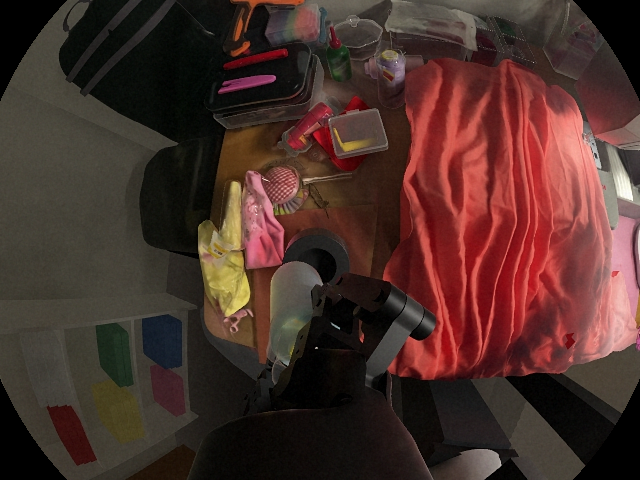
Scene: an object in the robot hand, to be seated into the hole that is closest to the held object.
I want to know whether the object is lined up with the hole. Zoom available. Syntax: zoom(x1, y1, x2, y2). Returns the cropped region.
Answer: zoom(210, 190, 400, 380)
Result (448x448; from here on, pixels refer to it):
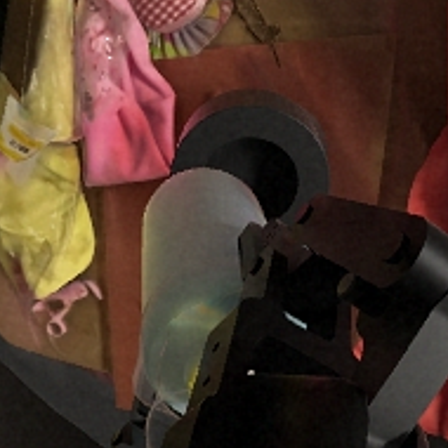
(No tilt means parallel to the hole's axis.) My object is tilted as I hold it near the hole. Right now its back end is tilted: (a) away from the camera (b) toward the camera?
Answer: b
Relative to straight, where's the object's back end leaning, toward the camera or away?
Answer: It's leaning toward the camera.
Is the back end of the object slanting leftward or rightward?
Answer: It slants rightward.
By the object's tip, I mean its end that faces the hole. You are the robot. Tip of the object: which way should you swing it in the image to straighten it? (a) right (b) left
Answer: a
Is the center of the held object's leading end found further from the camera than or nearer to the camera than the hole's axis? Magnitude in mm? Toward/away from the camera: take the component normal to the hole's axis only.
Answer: 14.0 mm nearer
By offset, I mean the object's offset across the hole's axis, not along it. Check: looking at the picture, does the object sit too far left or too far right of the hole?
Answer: Too far left
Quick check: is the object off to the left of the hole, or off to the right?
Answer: It's off to the left.
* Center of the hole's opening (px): (249, 183)
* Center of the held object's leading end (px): (202, 221)
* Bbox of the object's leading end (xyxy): [145, 167, 258, 271]
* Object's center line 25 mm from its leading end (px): (206, 244)
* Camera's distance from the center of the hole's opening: 33.8 cm
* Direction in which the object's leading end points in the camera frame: [-0.17, -0.21, 0.96]
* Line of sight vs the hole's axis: 23 degrees
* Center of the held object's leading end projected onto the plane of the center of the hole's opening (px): (212, 158)
